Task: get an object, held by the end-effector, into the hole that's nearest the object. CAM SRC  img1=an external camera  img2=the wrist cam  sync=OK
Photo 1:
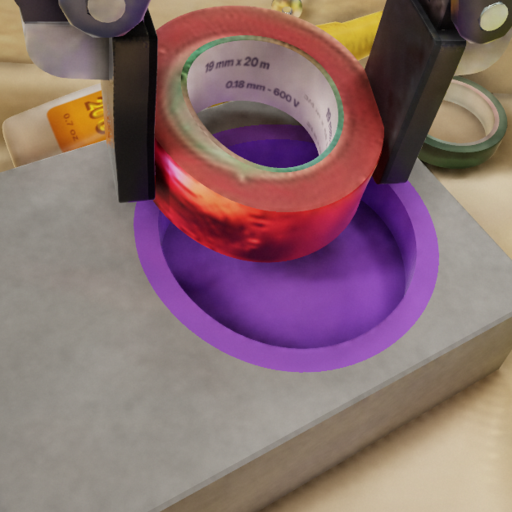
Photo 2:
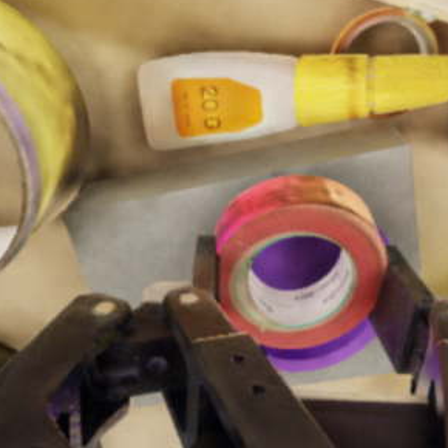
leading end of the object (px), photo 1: (252,158)
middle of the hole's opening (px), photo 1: (290,233)
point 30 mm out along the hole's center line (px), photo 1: (305,125)
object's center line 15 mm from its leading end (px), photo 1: (264,112)
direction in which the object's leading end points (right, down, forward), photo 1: [-0.26, 0.46, 0.85]
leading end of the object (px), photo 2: (292,249)
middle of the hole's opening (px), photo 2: (298,291)
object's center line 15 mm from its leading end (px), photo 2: (298,278)
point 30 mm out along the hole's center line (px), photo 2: (304,343)
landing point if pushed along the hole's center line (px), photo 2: (291,242)
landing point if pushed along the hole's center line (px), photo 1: (251,175)

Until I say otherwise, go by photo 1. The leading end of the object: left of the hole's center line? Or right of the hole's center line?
left

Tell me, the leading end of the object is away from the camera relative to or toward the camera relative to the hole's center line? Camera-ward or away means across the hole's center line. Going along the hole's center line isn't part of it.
away

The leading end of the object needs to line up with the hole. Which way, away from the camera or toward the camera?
toward

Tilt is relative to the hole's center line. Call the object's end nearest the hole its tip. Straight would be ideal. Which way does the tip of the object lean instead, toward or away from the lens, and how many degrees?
Away from the lens, 6.8°

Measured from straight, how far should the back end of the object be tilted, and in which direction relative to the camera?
6.8°, away from the camera

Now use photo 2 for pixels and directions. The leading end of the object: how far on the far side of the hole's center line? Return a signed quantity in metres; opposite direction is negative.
-0.0180

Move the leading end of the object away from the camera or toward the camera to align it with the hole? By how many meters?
away, 0.0180 m
